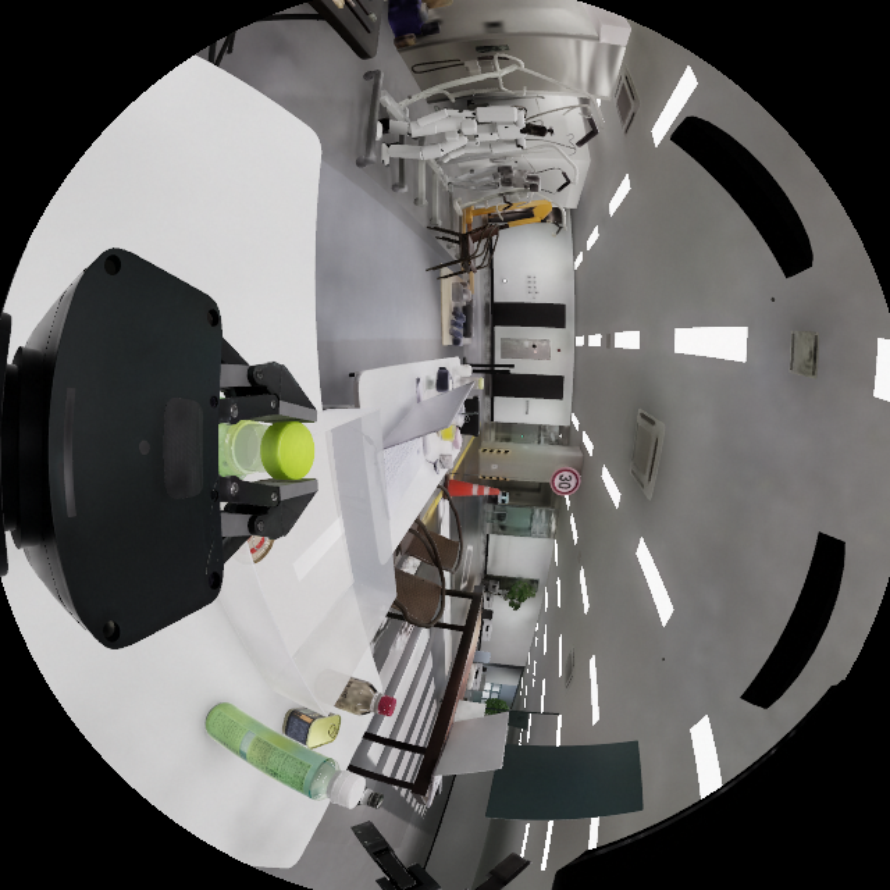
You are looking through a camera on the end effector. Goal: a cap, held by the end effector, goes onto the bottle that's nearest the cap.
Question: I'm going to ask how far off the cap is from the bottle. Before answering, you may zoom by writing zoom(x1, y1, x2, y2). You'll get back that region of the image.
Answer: zoom(210, 390, 350, 530)
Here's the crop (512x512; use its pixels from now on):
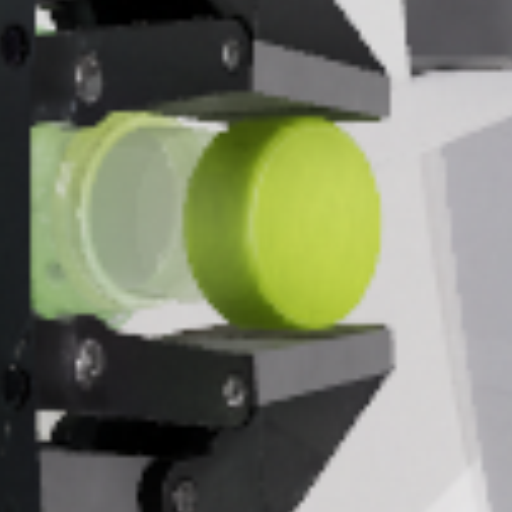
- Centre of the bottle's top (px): [197, 215]
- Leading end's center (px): [259, 224]
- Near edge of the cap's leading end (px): [182, 217]
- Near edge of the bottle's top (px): [134, 209]
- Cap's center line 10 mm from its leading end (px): [309, 224]
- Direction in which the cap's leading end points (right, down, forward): [-0.96, 0.02, 0.27]
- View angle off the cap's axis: 45 degrees
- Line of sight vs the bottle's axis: 45 degrees
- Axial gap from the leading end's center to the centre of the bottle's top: 11.2 mm
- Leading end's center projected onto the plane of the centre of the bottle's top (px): [206, 219]
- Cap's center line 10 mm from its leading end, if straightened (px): [311, 229]
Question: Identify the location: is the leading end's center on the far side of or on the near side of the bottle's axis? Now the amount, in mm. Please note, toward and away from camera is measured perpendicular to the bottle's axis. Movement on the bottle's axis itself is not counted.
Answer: Far side, 1.9 mm
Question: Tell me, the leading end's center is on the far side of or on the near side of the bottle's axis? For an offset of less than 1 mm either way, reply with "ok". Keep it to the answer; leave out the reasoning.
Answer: Far side
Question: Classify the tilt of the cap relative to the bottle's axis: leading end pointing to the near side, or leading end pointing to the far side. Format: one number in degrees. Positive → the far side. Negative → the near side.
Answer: 3
